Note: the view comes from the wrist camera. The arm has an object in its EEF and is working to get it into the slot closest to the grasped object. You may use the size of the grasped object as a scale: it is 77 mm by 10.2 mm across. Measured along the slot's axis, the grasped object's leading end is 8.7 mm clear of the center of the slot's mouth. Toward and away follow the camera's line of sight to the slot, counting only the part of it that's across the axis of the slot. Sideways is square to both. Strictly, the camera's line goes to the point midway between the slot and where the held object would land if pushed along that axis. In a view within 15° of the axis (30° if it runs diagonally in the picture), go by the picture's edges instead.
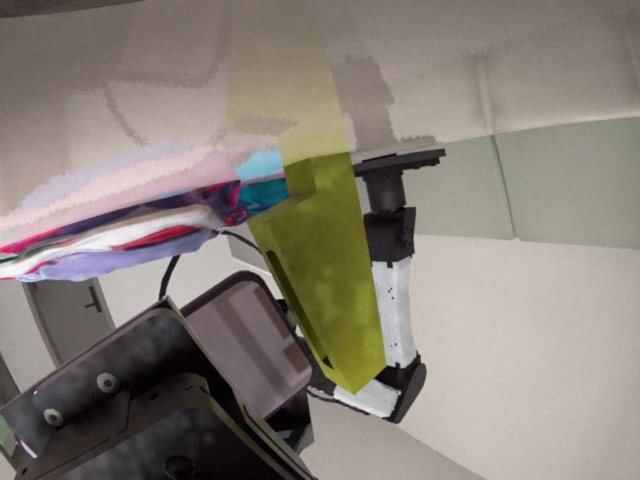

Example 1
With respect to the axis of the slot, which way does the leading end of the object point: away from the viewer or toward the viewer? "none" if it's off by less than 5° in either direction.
none

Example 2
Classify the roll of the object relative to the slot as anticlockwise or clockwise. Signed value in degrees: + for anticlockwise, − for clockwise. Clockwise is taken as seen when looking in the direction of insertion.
2

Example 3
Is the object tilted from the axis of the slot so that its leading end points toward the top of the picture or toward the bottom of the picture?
up

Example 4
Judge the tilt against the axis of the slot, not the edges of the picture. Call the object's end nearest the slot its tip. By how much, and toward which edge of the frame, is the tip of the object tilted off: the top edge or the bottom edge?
2° toward the top edge

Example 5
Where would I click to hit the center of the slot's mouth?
(301, 315)

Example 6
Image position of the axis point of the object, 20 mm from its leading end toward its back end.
(258, 345)

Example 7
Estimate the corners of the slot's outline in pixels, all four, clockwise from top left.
(263, 248), (274, 251), (335, 371), (322, 362)

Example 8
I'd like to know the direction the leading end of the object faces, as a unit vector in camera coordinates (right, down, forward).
[0.75, -0.51, 0.42]

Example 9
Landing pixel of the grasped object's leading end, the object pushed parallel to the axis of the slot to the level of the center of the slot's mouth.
(301, 314)
